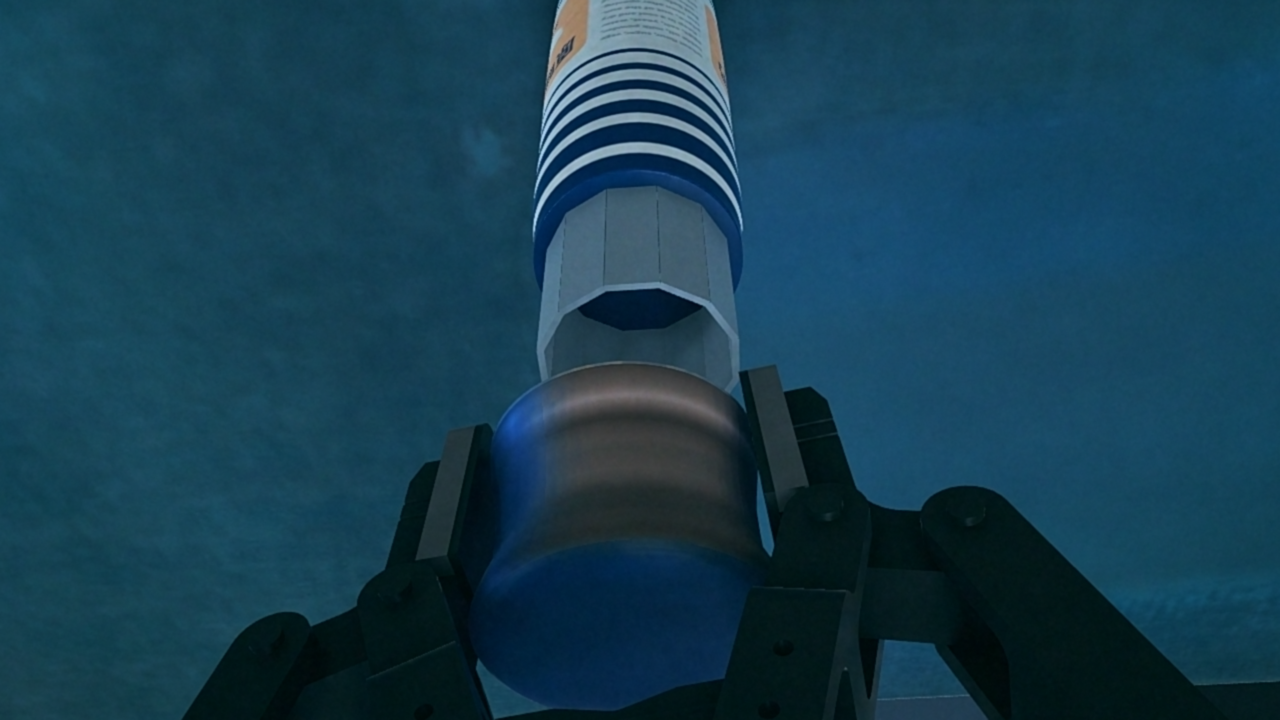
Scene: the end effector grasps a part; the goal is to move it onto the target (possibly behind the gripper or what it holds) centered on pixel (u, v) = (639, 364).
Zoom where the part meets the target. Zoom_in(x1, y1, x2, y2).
zoom_in(280, 120, 880, 720)
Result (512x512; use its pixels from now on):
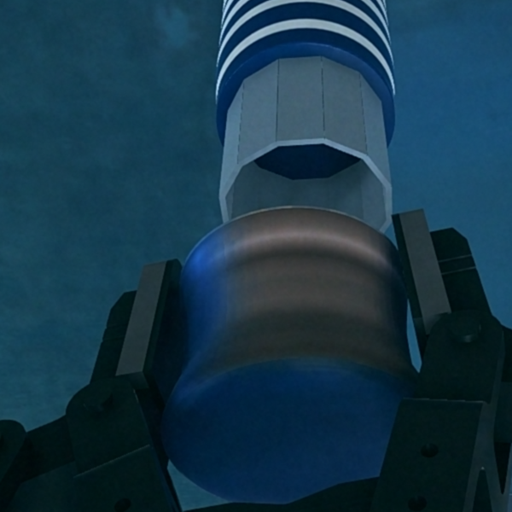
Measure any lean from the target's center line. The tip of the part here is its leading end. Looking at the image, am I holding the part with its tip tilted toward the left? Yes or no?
Yes
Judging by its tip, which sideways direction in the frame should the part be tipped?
Right
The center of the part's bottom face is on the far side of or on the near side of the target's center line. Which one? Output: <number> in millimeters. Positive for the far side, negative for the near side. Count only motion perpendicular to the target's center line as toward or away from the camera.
-1.9
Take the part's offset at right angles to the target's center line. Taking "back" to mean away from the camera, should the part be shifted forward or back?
back
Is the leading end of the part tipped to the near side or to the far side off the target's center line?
Near side
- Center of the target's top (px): (306, 208)
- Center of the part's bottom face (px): (293, 287)
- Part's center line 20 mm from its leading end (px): (296, 365)
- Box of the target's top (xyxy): [219, 138, 392, 271]
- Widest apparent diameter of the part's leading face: 226 px
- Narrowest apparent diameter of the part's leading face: 151 px
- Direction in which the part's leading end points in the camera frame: [-0.04, -0.69, 0.72]
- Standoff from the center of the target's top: 27.7 mm
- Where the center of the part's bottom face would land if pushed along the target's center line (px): (293, 202)
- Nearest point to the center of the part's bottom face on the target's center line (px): (307, 293)
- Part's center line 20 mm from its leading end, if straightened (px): (293, 361)
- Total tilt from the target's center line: 4°
